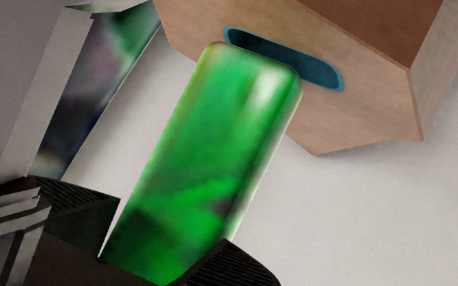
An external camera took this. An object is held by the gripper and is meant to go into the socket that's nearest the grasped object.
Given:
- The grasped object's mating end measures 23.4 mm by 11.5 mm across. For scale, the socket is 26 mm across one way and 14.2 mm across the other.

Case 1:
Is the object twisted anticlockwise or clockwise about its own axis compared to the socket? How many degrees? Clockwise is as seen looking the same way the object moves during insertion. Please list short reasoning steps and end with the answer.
Across its leading end, its midline runs from (216, 43) to (304, 74)
Matched to the socket, that would run from (216, 42) to (304, 75)
So it's rolled about 2° anticlockwise
Answer: Anticlockwise, 2°

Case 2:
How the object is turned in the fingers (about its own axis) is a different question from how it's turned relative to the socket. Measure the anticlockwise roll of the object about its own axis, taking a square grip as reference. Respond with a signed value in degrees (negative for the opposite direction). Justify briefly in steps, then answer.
Across its leading end, its midline runs from (216, 43) to (304, 74)
Square in the fingers, that would run from (215, 39) to (304, 78)
So it's rolled about 10° anticlockwise
Answer: +10

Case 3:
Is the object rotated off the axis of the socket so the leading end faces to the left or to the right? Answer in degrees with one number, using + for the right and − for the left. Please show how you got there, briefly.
Leading end at (259, 59)
50 mm back along its center line: (156, 260)
If it were straight, that would be at (156, 260)
The difference has a component of 0.5 px to the left
At about 4.8 px/mm, that's 0.5 / 4.8 = 0.1 mm
Its back end leans asin(0.1 / 50) = 0° that way
Answer: 0
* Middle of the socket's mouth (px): (283, 58)
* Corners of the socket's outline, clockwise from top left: (224, 23), (334, 64), (341, 93), (233, 52)
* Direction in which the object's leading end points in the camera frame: [0.44, -0.85, 0.31]
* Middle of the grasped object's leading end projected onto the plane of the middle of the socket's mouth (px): (263, 51)
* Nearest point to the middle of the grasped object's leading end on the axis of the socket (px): (279, 66)
